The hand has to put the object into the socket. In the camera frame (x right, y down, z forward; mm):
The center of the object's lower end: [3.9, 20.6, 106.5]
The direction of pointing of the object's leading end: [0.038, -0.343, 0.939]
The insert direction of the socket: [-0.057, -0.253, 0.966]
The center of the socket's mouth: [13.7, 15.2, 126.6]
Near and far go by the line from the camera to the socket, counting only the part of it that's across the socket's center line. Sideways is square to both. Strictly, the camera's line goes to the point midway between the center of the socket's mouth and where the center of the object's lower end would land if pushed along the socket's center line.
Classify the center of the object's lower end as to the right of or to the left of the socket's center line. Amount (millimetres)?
left, 10.6 mm

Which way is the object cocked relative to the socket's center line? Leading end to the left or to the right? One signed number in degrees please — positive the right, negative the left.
7

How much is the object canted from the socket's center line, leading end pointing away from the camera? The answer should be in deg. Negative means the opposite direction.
-3
